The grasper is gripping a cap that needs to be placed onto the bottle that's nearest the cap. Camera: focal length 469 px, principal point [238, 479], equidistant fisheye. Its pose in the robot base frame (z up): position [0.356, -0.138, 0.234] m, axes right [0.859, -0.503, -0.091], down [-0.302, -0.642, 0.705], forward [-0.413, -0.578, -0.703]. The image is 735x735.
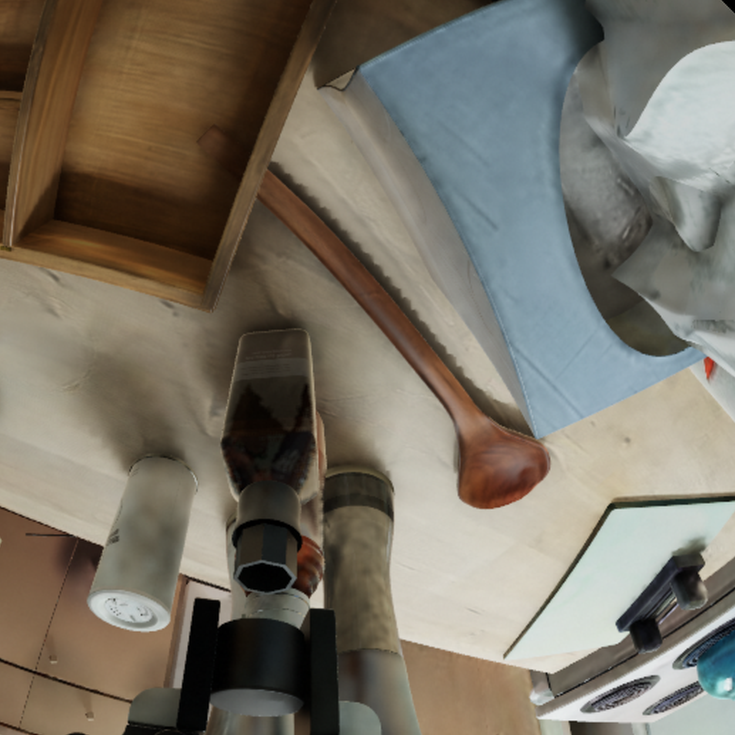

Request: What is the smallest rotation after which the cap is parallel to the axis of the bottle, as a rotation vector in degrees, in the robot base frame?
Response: [-1, 0, 0]
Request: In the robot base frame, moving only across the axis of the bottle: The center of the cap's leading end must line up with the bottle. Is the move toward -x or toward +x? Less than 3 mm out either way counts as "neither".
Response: -x
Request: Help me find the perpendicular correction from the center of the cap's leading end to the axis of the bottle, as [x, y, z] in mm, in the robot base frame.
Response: [-6.0, -10.4, 0.0]
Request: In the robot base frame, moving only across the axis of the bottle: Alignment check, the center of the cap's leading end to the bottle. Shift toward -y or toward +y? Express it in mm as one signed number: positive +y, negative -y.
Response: -10.4
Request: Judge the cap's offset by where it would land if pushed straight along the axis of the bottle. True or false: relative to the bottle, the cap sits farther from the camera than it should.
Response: False
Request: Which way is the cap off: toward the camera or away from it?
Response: Toward the camera, 12.0 mm.
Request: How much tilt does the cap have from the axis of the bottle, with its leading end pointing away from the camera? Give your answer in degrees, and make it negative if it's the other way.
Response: -1
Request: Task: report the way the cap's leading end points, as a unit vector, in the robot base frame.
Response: [0.00, 0.01, -1.00]
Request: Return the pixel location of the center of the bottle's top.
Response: [264, 578]
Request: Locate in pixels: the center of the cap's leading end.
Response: [260, 638]
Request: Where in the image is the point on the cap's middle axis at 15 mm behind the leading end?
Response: [256, 686]
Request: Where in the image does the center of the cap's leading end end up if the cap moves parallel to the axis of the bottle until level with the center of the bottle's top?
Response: [265, 558]
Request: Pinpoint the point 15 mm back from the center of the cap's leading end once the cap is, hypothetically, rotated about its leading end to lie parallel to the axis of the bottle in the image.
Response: [256, 686]
